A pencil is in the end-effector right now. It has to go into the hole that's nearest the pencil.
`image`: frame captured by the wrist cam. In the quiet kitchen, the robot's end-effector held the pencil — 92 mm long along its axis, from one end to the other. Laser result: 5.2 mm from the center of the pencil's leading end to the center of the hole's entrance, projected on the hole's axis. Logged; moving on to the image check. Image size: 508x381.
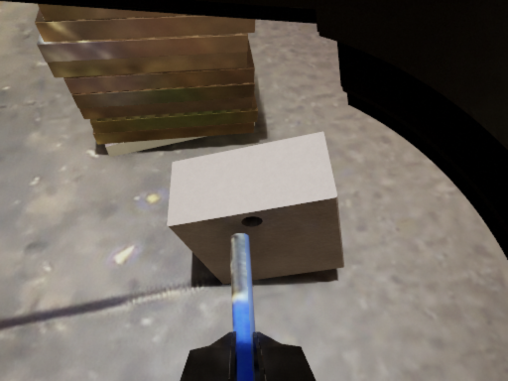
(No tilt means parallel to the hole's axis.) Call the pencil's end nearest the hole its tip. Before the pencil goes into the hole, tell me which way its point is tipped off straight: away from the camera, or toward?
Away
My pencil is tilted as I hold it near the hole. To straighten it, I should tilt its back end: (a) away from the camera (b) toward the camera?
a
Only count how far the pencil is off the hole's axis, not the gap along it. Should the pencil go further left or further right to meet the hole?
right
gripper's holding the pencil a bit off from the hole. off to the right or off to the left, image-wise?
to the left
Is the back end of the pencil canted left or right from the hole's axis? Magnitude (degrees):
right, 1°
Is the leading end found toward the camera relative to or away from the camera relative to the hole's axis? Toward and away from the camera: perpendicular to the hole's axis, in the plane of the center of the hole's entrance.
away
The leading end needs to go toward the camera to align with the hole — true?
yes
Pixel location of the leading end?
[239, 238]
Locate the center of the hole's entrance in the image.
[251, 221]
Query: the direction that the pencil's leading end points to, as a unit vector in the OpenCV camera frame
[-0.07, -0.80, 0.60]
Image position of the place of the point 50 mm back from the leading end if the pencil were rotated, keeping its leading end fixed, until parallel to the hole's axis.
[244, 364]
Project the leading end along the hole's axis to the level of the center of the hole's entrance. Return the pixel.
[239, 227]
